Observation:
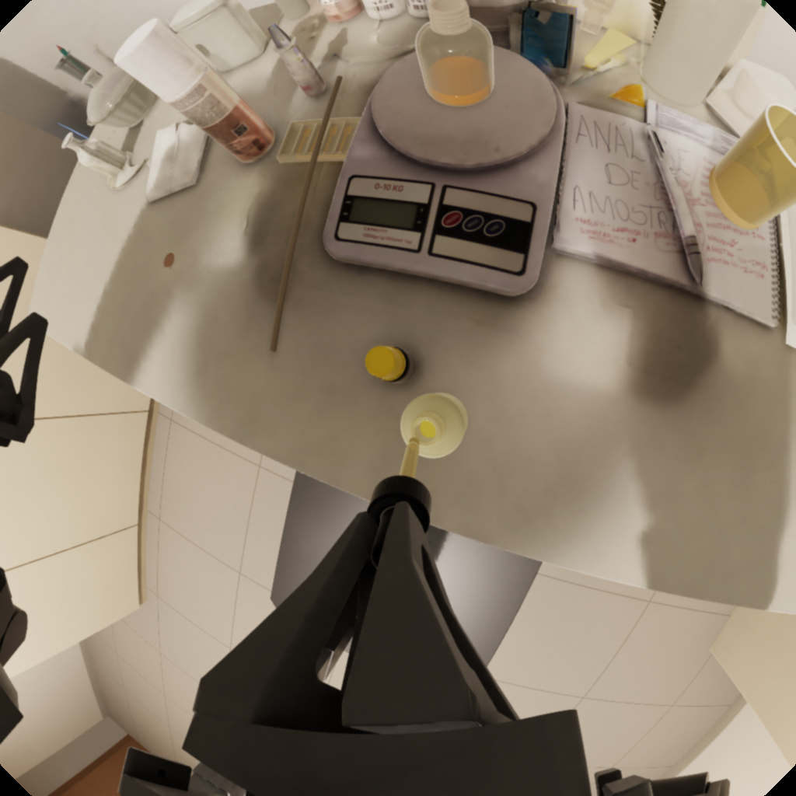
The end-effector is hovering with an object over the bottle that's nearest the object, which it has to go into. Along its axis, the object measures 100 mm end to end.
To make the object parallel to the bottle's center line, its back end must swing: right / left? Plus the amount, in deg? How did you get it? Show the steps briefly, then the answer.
Leading end at (414, 440)
50 mm back along its center line: (404, 486)
If it were straight, that would be at (391, 457)
The difference has a component of 12.6 px right
At about 2.39 px/mm, that's 12.6 / 2.39 = 5.3 mm
Its back end leans asin(5.3 / 50) = 6° that way, so its leading end points left
Answer: Left, 6 degrees
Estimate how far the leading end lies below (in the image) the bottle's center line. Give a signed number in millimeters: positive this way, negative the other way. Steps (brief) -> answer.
Leading end at (414, 440), bottle at (425, 431)
Gap along the axis ≈ 2.7 mm
Pushed straight in, it lands at (415, 439)
Its miss has a component of 8.8 px down in the image
Scale that way ≈ 1.84 px/mm
Offset = 8.8 / 1.84 = 4.8 mm
Answer: 4.8
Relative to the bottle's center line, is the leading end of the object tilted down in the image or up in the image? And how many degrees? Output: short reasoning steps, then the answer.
Leading end at (414, 440)
50 mm back along its center line: (404, 486)
If it were straight, that would be at (391, 457)
The difference has a component of 30.0 px down in the image
At about 2.37 px/mm, that's 30.0 / 2.37 = 12.7 mm
Its back end leans asin(12.7 / 50) = 15° that way, so its leading end points up in the image
Answer: Up, 15 degrees
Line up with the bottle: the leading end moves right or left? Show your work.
Leading end at (414, 440), bottle at (425, 431)
Gap along the axis ≈ 2.7 mm
Pushed straight in, it lands at (415, 439)
Its miss has a component of 9.8 px left
Scale that way ≈ 1.82 px/mm
Offset = 9.8 / 1.82 = 5.4 mm
Answer: Right
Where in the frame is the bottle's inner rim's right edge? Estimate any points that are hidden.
(435, 431)
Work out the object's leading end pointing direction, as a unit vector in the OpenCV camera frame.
[0.12, -0.28, 0.95]
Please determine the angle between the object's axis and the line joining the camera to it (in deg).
23 degrees
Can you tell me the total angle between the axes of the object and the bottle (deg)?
16 degrees
